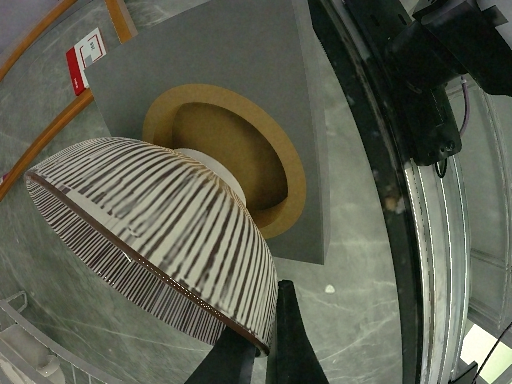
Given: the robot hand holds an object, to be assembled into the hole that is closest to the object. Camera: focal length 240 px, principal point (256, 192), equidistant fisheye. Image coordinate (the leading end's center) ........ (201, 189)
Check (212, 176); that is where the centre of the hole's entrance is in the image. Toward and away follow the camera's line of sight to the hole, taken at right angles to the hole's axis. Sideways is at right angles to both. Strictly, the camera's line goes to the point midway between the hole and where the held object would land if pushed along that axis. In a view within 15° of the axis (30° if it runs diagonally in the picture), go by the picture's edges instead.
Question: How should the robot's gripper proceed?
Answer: Shift the object 7.6 mm toward the camera. Then push it straight in.
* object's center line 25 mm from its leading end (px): (173, 226)
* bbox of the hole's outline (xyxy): [153, 102, 287, 230]
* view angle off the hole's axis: 50°
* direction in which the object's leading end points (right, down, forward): [0.37, -0.66, 0.66]
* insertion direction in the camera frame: [0.38, -0.62, 0.68]
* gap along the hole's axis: 4.9 mm
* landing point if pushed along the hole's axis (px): (206, 183)
